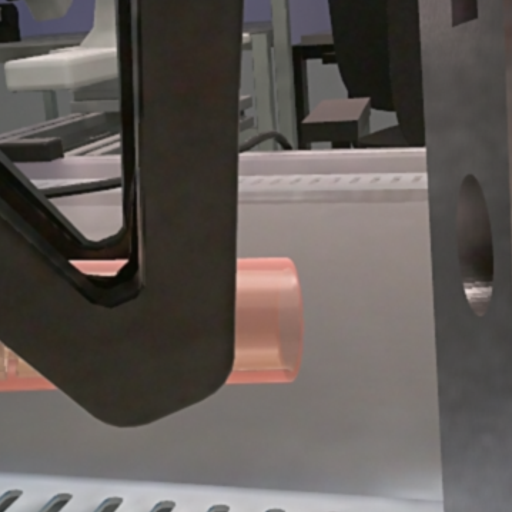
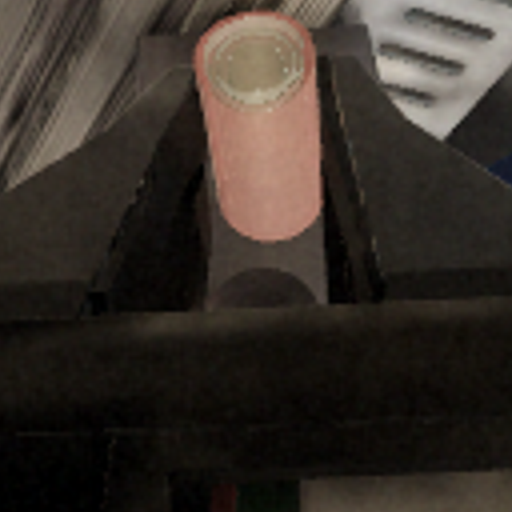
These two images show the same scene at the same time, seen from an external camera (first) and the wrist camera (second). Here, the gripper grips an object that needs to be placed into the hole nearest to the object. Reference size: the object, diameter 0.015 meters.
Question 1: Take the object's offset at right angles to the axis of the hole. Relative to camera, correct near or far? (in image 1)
Near
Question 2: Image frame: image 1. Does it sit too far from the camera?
Yes.
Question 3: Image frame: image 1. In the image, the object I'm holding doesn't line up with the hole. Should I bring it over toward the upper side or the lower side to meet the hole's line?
upper
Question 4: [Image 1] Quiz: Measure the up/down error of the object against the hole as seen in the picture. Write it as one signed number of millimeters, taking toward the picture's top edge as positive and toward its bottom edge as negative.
-7.0 mm
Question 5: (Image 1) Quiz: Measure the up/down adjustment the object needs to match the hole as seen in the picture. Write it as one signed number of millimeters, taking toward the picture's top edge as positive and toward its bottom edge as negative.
+7.0 mm
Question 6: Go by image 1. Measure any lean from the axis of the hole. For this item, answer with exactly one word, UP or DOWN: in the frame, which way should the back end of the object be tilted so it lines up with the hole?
DOWN
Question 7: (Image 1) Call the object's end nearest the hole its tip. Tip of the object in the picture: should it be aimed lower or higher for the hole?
higher
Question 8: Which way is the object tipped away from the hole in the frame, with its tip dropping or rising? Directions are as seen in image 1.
dropping
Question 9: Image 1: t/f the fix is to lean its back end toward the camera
false
